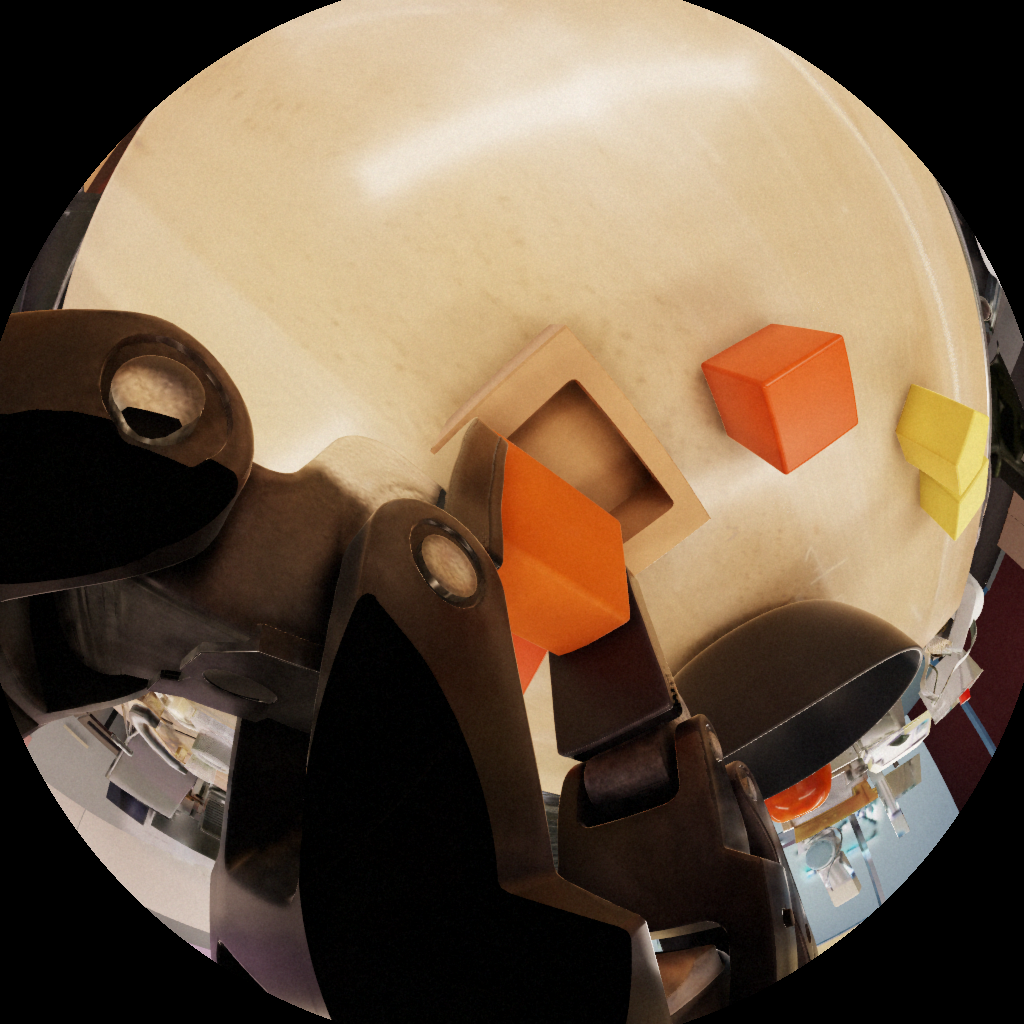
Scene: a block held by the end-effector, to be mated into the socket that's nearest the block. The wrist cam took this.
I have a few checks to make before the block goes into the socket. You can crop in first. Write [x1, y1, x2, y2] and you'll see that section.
[370, 230, 830, 690]
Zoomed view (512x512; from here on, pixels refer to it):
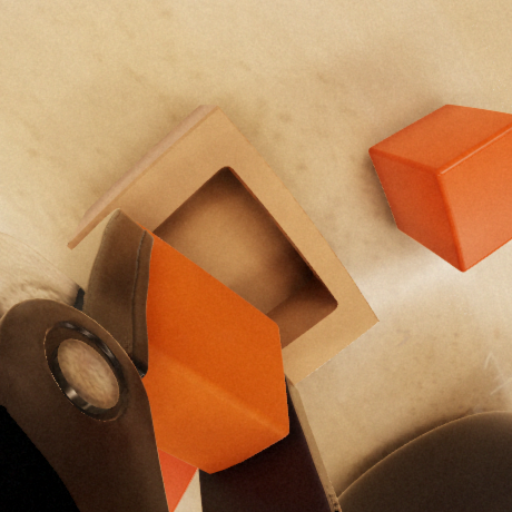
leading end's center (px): [180, 304]
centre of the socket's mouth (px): [248, 275]
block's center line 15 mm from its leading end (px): [174, 354]
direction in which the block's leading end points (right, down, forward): [0.12, -0.59, 0.80]
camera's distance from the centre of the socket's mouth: 8.7 cm
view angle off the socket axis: 27°
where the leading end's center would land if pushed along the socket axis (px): [179, 295]
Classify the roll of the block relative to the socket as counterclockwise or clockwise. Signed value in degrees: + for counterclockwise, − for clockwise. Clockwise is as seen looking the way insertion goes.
10
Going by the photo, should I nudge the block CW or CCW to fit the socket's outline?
Nudge it 10° CW.
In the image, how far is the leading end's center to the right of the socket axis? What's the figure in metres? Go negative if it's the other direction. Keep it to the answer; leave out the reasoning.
-0.0149
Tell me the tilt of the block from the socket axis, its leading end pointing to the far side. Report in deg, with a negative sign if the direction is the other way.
-5
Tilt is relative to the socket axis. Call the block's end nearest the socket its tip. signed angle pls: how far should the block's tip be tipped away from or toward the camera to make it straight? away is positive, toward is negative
+5°
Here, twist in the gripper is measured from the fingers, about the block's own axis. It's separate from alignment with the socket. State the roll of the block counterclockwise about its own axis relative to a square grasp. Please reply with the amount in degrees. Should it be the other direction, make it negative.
11
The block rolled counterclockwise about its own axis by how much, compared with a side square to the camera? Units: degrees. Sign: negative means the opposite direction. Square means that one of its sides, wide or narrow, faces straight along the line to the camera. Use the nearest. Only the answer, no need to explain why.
-32
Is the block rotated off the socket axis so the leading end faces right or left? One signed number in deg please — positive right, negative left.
10
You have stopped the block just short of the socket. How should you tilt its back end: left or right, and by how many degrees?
Right, 10°
